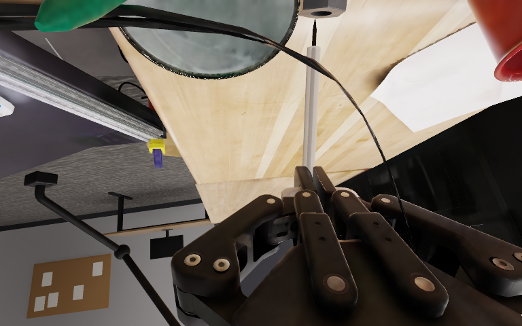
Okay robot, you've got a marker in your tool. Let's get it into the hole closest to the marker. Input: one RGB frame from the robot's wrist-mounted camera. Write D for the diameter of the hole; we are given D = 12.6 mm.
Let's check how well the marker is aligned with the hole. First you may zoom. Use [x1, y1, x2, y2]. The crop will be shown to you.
[270, 0, 370, 100]
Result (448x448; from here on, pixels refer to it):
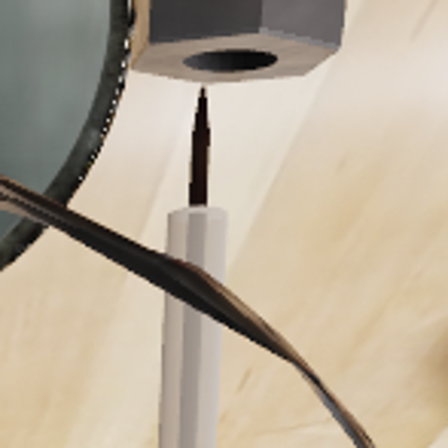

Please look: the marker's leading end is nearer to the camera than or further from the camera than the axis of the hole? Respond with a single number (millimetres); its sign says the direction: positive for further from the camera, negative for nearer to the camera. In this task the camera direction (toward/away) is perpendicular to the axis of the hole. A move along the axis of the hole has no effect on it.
-2.0
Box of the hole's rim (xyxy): [182, 49, 278, 72]
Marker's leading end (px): [203, 87]
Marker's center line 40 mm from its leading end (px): [189, 396]
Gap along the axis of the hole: 3.4 mm

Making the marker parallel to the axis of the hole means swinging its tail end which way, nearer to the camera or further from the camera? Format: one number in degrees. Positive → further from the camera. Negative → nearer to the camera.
8

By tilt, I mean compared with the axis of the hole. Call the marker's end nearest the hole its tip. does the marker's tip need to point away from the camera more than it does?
no

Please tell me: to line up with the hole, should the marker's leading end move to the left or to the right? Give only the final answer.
Right

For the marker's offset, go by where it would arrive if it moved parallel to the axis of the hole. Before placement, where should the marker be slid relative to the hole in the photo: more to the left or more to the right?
It should be slid more to the right.
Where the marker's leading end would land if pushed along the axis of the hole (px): [205, 58]
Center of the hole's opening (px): [230, 61]
